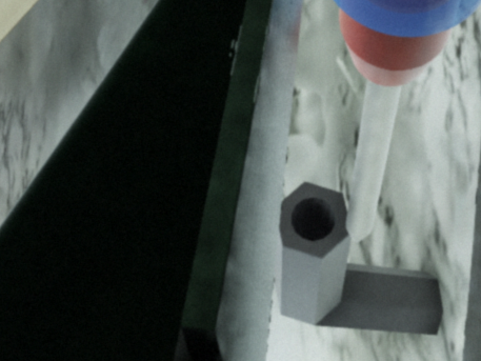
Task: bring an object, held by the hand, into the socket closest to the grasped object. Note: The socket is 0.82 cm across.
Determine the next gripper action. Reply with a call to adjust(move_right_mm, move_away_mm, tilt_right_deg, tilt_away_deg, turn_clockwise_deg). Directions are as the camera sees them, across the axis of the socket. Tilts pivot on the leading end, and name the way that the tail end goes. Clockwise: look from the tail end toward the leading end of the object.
adjust(-8.4, 3.3, 0, 0, 0)
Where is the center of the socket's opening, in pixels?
(313, 218)
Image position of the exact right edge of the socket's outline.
(335, 221)
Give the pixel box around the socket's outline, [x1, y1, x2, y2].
[291, 197, 334, 240]
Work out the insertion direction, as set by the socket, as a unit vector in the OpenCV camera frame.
[-0.06, 0.46, 0.88]
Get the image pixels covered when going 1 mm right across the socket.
5.4
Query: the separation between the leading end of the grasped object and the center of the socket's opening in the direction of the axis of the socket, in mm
2
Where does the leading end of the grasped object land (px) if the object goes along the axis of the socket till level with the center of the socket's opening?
(356, 242)
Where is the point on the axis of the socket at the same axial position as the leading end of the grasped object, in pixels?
(313, 215)
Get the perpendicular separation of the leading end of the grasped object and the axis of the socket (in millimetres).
9
